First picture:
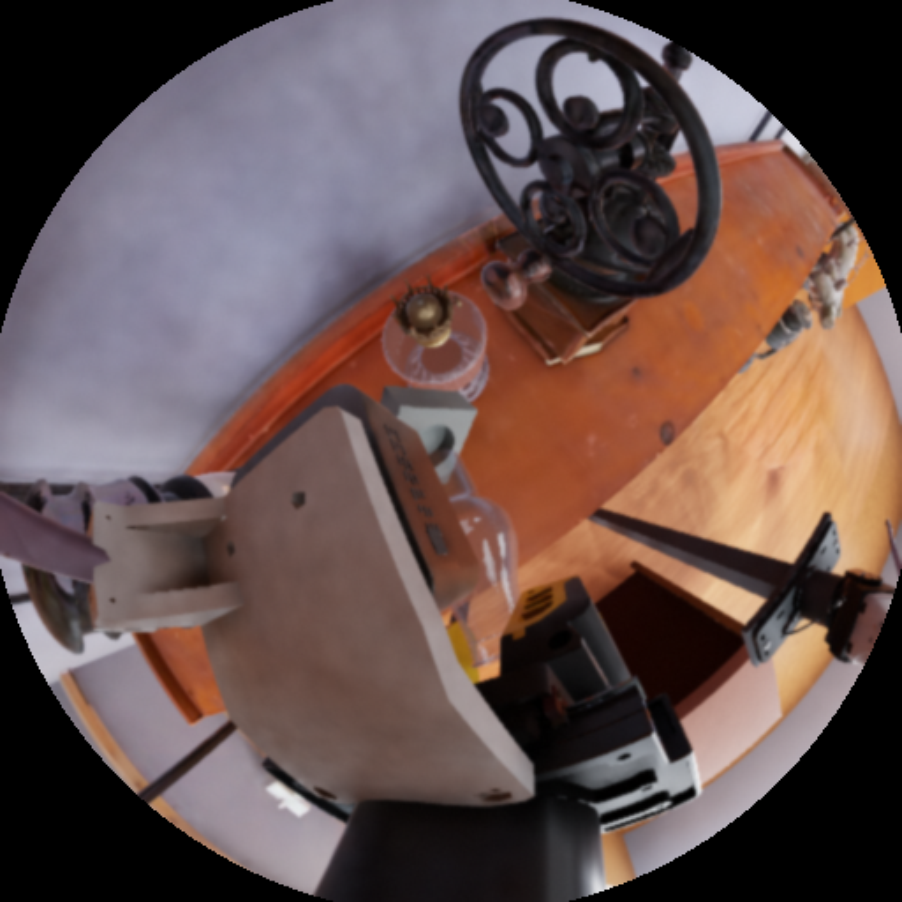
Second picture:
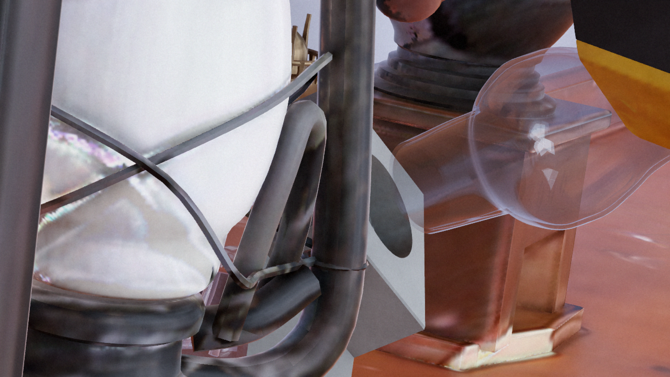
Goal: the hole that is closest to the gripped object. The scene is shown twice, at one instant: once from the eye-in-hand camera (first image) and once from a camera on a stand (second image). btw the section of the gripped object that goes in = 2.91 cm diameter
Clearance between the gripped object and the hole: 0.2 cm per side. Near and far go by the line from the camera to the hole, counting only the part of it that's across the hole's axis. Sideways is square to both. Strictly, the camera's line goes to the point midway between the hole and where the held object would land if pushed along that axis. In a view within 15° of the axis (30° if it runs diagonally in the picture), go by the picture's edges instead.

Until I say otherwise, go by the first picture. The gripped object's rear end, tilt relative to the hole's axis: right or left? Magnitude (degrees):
Left, 15 degrees
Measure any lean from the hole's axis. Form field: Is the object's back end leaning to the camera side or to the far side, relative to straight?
The back end leans 4° to the far side.
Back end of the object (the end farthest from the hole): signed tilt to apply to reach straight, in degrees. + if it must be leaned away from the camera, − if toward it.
-4°
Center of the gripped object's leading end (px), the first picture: (436, 464)
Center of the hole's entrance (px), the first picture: (429, 449)
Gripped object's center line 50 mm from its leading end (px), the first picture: (466, 545)
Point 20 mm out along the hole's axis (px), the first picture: (446, 470)
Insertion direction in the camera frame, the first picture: [-0.49, -0.59, 0.64]
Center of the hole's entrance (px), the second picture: (383, 204)
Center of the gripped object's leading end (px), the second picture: (419, 187)
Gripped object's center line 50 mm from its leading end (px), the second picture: (561, 137)
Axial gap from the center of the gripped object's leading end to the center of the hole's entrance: 12.8 mm
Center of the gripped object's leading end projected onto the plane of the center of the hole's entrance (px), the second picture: (380, 203)
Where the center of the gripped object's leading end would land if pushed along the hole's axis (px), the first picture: (426, 451)
